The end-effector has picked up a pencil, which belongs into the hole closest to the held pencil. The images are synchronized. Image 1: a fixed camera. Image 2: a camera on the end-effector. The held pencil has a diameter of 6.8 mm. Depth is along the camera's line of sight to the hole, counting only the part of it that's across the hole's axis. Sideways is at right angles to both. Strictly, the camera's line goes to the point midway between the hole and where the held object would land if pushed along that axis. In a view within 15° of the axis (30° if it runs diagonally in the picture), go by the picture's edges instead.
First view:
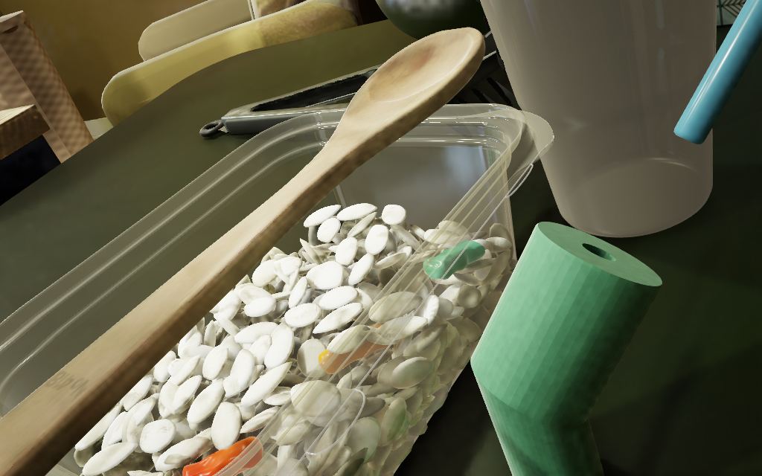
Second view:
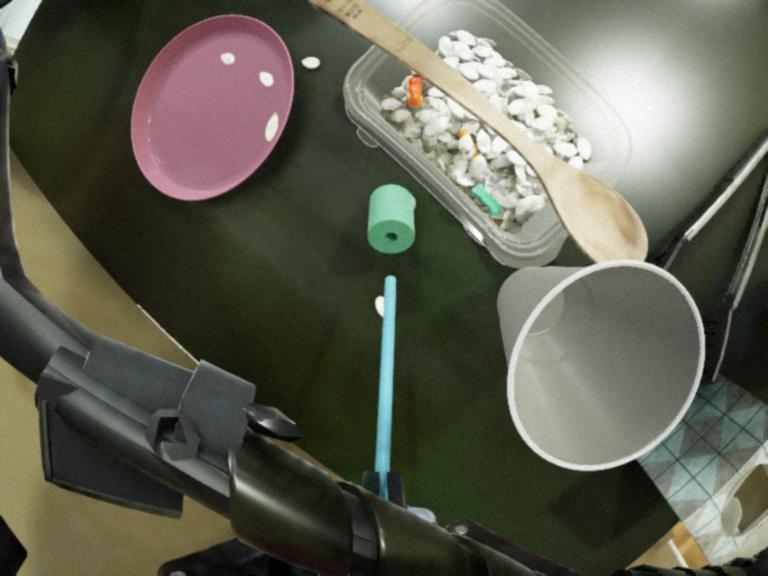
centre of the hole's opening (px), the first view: (598, 252)
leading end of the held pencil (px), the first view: (686, 139)
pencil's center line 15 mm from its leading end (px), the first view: (723, 75)
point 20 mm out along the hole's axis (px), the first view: (640, 173)
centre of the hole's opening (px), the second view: (391, 237)
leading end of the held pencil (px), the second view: (390, 278)
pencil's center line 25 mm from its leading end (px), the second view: (389, 311)
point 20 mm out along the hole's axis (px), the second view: (390, 259)
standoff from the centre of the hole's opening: 30 mm
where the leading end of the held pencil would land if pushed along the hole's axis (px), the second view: (391, 244)
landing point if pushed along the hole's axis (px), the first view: (621, 259)
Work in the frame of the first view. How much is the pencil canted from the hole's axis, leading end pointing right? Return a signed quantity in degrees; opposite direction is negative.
-1
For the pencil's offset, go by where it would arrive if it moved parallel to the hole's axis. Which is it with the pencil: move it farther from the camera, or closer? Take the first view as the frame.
Move it closer to the camera, 3 mm.
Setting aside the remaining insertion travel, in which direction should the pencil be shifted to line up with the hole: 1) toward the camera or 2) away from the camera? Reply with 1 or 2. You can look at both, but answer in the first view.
1
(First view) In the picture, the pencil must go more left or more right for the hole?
More left
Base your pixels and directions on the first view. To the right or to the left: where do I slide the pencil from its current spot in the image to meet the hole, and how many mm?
To the left, 5 mm
